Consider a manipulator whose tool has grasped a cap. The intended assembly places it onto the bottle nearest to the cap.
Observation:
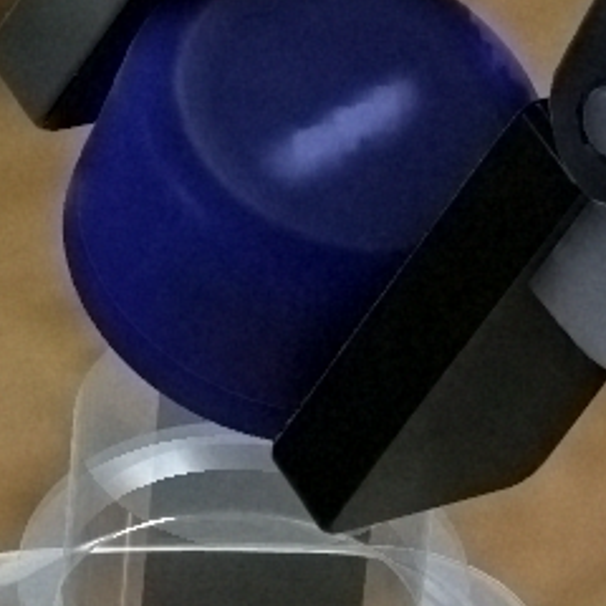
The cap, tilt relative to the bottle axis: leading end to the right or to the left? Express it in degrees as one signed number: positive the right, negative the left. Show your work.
Leading end at (278, 262)
10 mm back along its center line: (317, 178)
If it were straight, that would be at (288, 155)
The difference has a component of 31.1 px to the right
At about 14.8 px/mm, that's 31.1 / 14.8 = 2.1 mm
Its upper end leans asin(2.1 / 10) = 12° that way, so its leading end points to the left
So: -12

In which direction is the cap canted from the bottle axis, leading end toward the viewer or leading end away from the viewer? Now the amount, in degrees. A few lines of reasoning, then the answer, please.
Leading end at (278, 262)
10 mm back along its center line: (317, 178)
If it were straight, that would be at (288, 155)
The difference has a component of 16.7 px toward the viewer
At about 9.89 px/mm, that's 16.7 / 9.89 = 1.7 mm
Its upper end leans asin(1.7 / 10) = 10° that way, so its leading end points away from the viewer
So: away, 10 degrees

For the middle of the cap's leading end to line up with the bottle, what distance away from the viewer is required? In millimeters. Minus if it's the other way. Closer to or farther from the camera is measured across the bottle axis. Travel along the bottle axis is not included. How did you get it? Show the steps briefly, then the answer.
Leading end at (278, 262), bottle at (256, 422)
Gap along the axis ≈ 12.2 mm
Pushed straight on, it lands at (266, 390)
Its miss has a component of 33.4 px away from the viewer
Scale that way ≈ 9.93 px/mm
Offset = 33.4 / 9.93 = 3.4 mm
So: -3.4

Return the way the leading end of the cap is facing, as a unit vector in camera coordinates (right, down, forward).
[-0.18, 0.54, 0.82]

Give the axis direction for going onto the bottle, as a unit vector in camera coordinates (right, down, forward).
[0.01, 0.71, 0.71]
